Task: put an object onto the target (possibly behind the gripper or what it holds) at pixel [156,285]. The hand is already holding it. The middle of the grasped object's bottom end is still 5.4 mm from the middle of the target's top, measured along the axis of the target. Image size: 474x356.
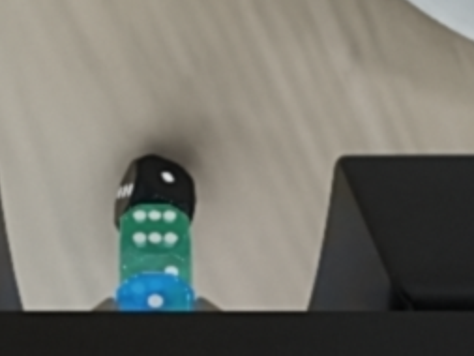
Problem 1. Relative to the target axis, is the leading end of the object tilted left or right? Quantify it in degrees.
0 degrees
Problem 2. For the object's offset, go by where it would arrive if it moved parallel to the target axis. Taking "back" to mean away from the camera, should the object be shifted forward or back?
back
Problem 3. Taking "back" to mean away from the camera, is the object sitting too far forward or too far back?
too far forward
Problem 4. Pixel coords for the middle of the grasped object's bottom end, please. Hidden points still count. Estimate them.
(154, 301)
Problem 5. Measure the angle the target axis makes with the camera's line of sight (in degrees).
44 degrees
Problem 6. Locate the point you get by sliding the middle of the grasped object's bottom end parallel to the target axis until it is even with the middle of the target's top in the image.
(154, 277)
